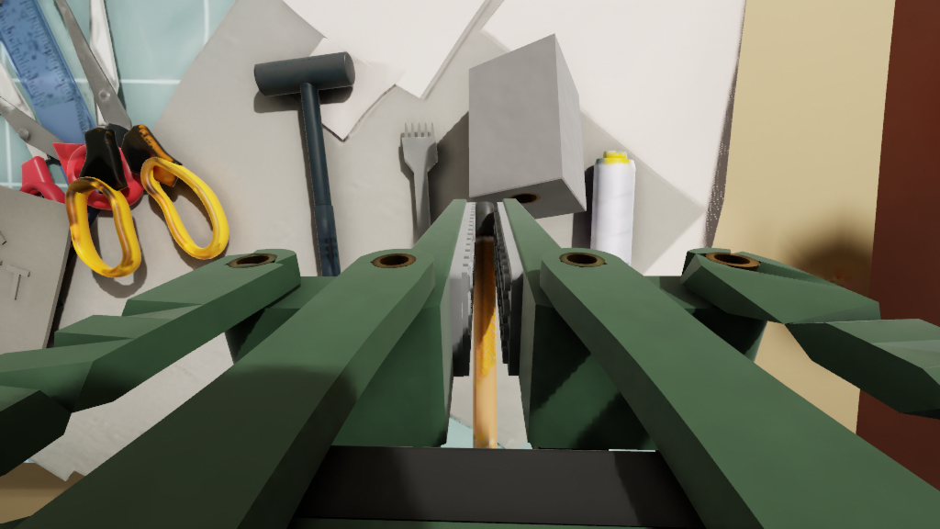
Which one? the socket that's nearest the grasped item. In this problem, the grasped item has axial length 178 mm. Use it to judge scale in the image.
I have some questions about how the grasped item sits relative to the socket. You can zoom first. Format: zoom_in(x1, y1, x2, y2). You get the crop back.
zoom_in(410, 110, 590, 290)
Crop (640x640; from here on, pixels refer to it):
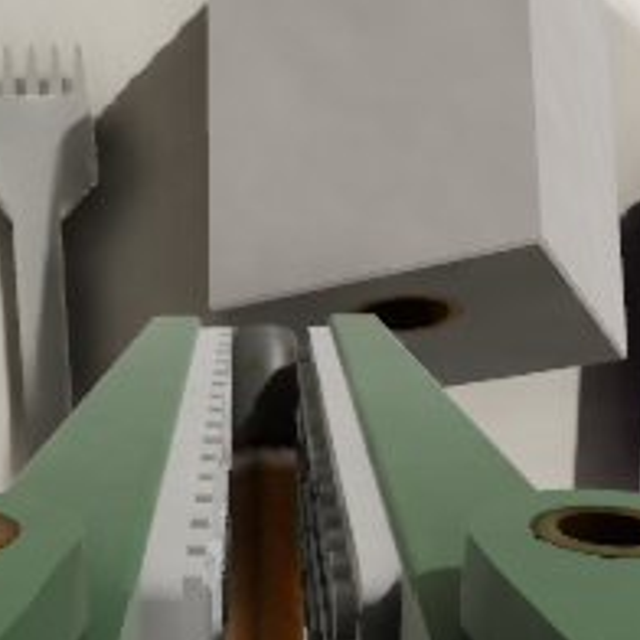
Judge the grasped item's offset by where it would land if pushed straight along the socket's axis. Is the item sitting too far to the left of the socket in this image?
Yes
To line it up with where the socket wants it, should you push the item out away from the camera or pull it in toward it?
Push out
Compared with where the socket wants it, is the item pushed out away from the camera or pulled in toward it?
Pulled in
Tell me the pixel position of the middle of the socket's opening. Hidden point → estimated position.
(402, 315)
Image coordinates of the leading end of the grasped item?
(263, 334)
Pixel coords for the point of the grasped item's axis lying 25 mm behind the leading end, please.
(263, 568)
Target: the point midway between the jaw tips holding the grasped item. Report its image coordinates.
(263, 439)
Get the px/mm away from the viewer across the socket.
3.1
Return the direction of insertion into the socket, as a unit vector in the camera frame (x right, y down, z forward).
[0.00, -0.98, 0.18]
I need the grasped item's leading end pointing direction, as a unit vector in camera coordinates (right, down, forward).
[0.01, -0.98, 0.18]
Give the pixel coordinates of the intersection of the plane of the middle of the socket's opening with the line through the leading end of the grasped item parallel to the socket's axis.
(262, 269)
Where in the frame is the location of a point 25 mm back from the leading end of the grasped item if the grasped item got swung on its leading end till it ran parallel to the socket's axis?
(266, 569)
